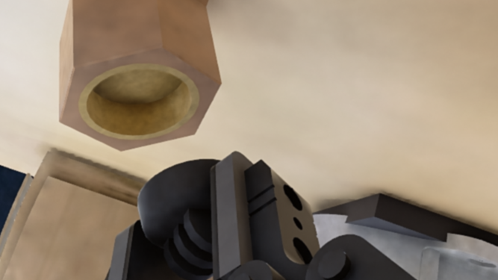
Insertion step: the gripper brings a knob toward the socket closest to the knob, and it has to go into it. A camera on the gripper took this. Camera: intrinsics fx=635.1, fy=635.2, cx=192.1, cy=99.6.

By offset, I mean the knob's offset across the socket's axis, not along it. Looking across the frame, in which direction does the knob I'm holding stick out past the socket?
To the right.
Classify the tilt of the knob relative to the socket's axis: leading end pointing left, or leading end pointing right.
left
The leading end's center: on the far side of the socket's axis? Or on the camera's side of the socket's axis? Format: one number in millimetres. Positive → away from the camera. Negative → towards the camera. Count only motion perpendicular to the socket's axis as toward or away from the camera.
-8
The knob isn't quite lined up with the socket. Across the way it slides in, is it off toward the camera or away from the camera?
toward
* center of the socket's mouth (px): (139, 104)
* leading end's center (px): (189, 190)
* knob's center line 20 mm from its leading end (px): (210, 262)
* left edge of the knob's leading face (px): (136, 203)
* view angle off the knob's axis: 57.8°
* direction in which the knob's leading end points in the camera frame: [-0.24, -0.73, 0.64]
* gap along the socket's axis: 36 mm
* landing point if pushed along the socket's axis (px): (174, 82)
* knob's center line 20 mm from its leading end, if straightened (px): (200, 265)
